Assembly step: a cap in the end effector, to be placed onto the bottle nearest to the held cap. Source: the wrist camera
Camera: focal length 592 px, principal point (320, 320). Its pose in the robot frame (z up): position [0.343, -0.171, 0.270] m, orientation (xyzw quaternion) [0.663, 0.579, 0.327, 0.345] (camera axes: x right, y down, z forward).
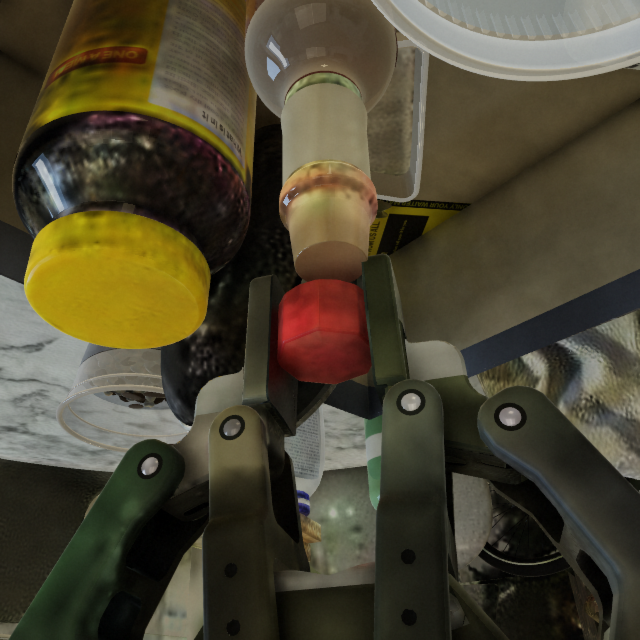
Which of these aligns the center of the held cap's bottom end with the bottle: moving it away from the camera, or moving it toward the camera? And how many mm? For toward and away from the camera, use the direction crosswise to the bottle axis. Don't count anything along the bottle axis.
9 mm toward
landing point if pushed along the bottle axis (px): (325, 288)

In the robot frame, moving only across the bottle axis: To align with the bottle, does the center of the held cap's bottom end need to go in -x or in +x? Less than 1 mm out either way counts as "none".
-x
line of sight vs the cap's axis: 53°

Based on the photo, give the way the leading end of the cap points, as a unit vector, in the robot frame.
[0.05, 0.01, -1.00]
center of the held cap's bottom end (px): (326, 310)
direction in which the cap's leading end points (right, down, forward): [-0.02, -0.81, 0.59]
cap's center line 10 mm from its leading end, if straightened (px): (327, 344)
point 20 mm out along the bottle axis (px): (334, 333)

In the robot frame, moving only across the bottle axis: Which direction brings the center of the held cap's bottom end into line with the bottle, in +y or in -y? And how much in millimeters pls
3 mm +y

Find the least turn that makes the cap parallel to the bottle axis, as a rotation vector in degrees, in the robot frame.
[-1, 3, 0]

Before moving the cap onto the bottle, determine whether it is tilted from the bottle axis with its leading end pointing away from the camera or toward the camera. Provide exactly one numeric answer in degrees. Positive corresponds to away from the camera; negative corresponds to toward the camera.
3

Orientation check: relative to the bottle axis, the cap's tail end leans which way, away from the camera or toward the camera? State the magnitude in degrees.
3° toward
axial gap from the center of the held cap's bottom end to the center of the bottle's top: 7 mm
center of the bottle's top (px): (331, 265)
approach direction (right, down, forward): [-0.03, -0.84, 0.55]
